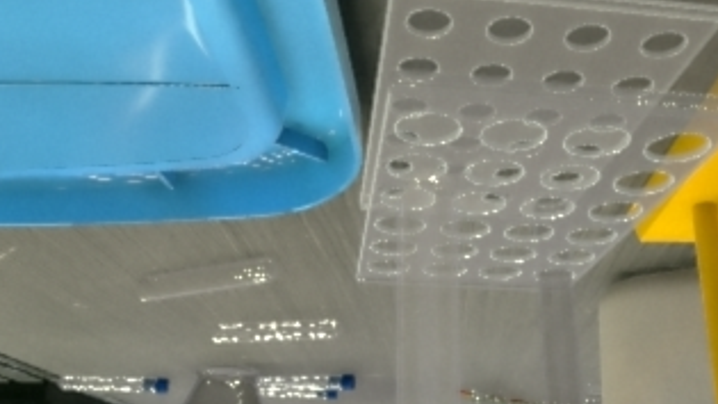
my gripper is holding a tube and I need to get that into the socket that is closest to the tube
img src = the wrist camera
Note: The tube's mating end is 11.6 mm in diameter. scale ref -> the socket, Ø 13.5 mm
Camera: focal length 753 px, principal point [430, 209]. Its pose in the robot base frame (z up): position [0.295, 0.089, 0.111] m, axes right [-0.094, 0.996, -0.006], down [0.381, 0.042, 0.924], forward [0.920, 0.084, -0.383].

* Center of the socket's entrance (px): [428, 130]
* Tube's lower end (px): [427, 168]
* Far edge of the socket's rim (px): [427, 145]
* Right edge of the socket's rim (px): [460, 130]
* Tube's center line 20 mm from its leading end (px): [427, 268]
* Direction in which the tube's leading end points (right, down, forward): [-0.01, -0.98, 0.18]
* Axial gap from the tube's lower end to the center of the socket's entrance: 12 mm
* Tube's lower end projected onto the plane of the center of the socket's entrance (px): [427, 114]
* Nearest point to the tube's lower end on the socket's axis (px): [427, 182]

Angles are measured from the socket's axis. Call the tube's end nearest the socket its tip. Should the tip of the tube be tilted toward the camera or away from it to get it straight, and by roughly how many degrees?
Away from the camera, 12°

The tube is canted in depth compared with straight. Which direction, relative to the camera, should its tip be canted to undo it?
Away from the camera

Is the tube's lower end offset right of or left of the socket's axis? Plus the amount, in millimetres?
0 mm

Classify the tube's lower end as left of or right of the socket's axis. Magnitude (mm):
0 mm

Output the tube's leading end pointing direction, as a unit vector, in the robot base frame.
[-0.21, -0.03, -0.98]

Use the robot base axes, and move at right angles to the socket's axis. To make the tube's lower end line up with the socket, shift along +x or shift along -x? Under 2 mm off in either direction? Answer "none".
+x

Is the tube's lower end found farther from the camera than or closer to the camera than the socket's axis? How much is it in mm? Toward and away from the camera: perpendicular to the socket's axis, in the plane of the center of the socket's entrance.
6 mm closer

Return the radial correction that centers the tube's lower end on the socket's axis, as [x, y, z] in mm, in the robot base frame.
[6.4, 0.7, 0.0]

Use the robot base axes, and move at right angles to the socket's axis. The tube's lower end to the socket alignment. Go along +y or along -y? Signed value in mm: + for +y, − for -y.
1
